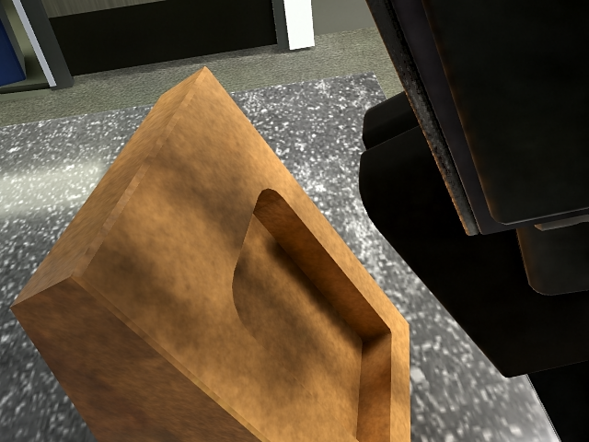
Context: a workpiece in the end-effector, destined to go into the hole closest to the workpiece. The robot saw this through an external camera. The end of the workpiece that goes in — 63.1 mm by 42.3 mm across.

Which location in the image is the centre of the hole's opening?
[326, 321]
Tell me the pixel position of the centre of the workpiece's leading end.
[431, 238]
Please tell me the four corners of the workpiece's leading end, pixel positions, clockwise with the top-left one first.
[362, 100], [482, 259], [503, 381], [351, 205]
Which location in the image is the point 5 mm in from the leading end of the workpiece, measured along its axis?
[450, 230]
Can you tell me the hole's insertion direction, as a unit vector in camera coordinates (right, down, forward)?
[-0.81, 0.37, 0.45]
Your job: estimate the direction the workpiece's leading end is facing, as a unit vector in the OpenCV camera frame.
[-0.77, 0.41, 0.48]
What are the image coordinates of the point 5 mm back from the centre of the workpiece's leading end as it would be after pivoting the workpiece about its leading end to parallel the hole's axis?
[451, 231]
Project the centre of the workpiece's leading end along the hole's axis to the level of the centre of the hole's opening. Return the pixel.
[331, 277]
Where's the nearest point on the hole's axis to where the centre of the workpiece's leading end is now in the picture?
[435, 284]
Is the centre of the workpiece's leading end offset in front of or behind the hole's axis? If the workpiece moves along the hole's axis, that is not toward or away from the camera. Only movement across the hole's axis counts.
Behind
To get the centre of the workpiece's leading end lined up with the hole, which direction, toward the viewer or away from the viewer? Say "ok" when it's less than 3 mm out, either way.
Toward
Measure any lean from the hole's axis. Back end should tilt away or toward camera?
away
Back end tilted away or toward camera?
toward
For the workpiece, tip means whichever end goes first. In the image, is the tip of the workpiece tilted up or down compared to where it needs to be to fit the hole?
down
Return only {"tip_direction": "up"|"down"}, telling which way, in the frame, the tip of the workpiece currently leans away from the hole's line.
{"tip_direction": "down"}
